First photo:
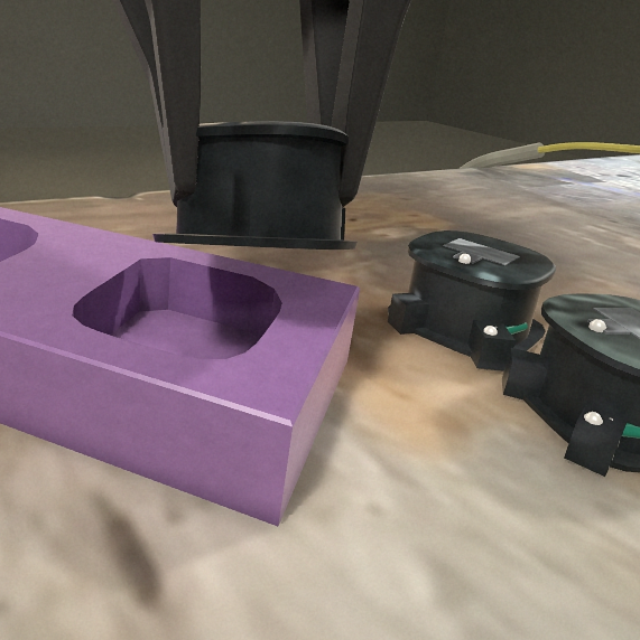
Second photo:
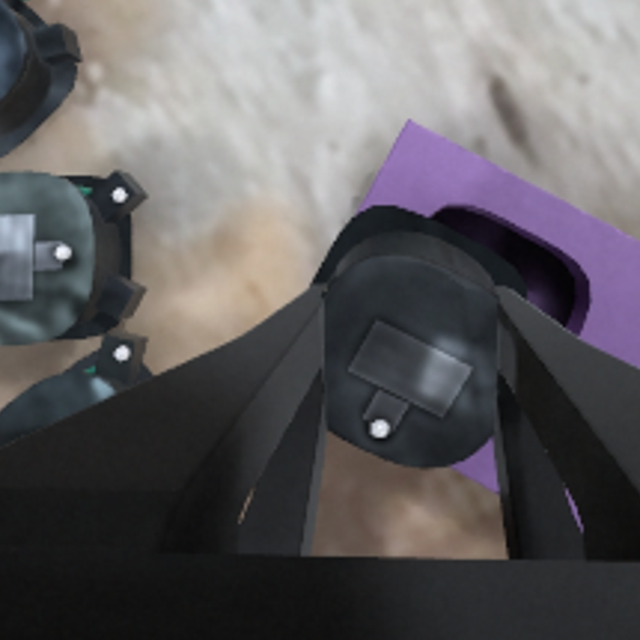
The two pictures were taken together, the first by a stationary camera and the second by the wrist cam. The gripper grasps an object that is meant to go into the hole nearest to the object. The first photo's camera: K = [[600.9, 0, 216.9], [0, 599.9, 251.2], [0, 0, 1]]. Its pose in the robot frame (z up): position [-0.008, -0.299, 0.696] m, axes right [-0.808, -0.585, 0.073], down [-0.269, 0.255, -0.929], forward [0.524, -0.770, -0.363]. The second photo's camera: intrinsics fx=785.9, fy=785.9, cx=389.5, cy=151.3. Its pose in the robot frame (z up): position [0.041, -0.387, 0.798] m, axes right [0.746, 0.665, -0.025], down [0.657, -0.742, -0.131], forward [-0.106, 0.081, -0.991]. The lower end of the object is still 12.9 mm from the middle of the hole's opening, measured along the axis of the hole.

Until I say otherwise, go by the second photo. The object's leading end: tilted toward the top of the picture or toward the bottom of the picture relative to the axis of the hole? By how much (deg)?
up, 20°

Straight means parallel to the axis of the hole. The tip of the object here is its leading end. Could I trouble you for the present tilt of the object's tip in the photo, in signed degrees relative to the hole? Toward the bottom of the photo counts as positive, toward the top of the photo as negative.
-20°

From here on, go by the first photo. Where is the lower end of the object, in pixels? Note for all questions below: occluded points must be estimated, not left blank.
(260, 245)

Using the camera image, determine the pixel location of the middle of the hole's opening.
(185, 301)

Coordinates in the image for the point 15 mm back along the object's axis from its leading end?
(263, 169)

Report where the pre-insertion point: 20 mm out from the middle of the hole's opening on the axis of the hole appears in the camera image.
(190, 206)

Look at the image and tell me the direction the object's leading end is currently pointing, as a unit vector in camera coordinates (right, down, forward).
[-0.04, 1.00, 0.03]

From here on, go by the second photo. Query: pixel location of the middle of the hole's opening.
(478, 317)

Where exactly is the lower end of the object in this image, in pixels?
(405, 319)

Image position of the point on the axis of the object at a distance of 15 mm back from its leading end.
(405, 358)

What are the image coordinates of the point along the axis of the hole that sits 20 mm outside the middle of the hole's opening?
(489, 326)

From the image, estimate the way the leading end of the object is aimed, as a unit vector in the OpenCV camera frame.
[0.03, -0.21, 0.98]

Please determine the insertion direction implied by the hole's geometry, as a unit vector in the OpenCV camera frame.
[0.03, 0.13, 0.99]

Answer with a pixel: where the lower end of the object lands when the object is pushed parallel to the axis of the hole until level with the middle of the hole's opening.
(406, 313)

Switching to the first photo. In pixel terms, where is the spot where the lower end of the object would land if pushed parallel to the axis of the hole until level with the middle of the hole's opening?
(254, 303)

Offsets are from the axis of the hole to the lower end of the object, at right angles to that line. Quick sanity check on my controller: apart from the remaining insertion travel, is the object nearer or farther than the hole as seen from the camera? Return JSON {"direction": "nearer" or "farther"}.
{"direction": "farther"}
